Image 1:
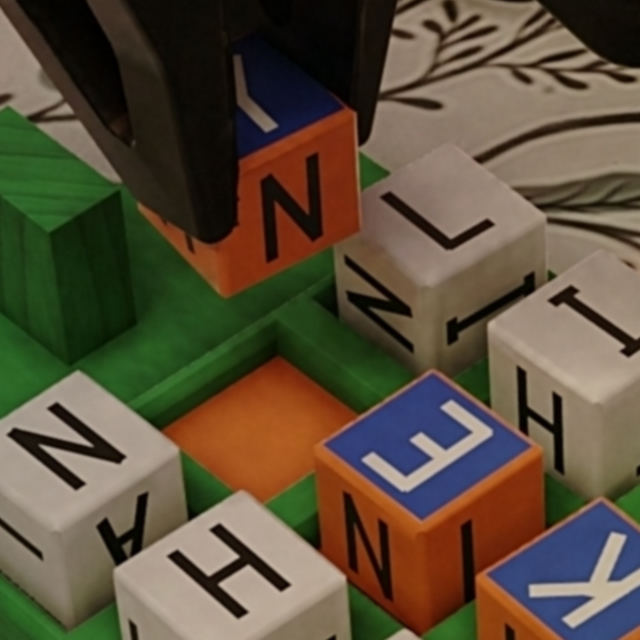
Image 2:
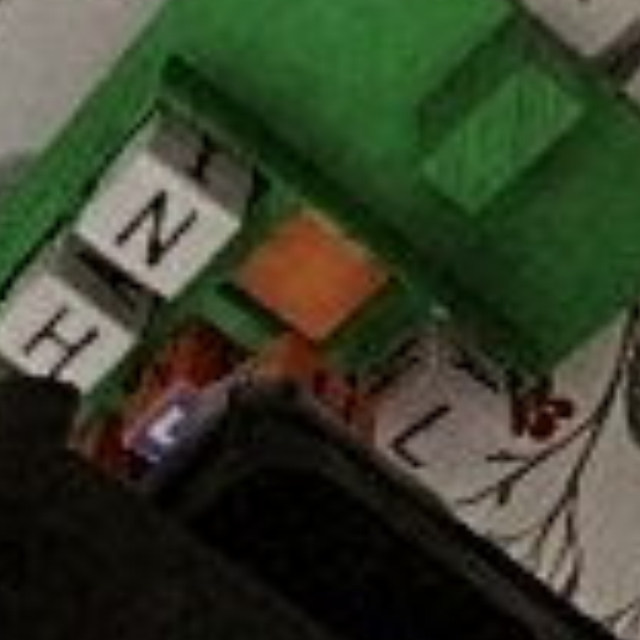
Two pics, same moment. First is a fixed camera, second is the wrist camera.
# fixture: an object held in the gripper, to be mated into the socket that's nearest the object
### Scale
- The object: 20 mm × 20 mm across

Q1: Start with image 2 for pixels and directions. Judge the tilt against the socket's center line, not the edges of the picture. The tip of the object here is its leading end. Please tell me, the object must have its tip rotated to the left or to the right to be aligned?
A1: To the left.

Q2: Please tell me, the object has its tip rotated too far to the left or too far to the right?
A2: Too far to the right.

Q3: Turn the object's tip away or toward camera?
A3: away

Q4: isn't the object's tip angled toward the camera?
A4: yes

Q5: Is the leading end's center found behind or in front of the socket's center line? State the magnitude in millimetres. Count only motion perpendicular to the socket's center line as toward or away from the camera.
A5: 0.2 mm behind

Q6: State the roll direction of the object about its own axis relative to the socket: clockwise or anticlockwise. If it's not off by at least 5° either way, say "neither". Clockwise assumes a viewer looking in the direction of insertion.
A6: Clockwise

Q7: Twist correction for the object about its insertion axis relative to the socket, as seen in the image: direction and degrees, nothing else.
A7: counterclockwise 7°

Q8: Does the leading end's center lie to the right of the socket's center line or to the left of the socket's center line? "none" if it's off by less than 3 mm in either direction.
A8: none
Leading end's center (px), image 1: (249, 222)
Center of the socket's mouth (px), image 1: (266, 411)
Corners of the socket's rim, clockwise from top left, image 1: (135, 410), (276, 319), (399, 411), (256, 506)
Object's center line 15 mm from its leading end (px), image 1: (242, 129)
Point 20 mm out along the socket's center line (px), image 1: (255, 294)
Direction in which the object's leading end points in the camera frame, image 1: [0.09, 0.69, 0.72]
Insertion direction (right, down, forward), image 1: [0.11, 0.71, 0.69]
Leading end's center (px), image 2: (290, 401)
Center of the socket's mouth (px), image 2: (308, 288)
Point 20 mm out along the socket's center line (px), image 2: (297, 355)
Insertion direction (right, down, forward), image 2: [0.12, -0.47, 0.88]
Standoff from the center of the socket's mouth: 31.8 mm
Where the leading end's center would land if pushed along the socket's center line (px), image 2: (307, 289)
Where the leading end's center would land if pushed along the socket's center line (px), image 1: (268, 411)
